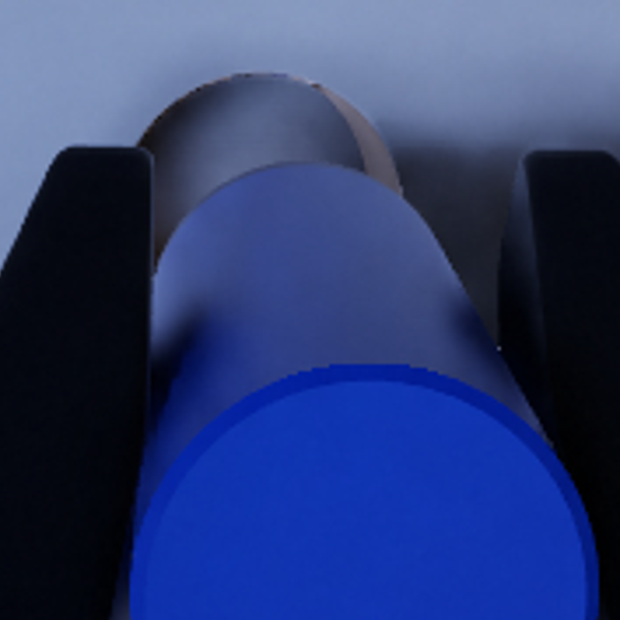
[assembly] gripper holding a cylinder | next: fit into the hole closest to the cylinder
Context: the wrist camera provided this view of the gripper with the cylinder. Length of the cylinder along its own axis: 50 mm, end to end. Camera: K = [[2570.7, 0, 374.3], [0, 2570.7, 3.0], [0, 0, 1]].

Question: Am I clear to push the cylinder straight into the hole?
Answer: No. Tilt the cylinder's rear end 5 deg right and 3 deg up in the image, pivoting on its leading end. Move the cylinder 0.7 mm left and 3.3 mm up in the image. Then guide it straight in.
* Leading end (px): (302, 309)
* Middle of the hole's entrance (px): (260, 217)
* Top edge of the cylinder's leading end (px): (302, 159)
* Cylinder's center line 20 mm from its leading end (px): (320, 394)
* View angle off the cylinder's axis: 11 deg
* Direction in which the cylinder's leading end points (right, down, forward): [-0.07, -0.08, 0.99]
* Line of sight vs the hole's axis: 9 deg
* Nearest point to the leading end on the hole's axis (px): (289, 247)
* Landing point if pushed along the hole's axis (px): (272, 273)
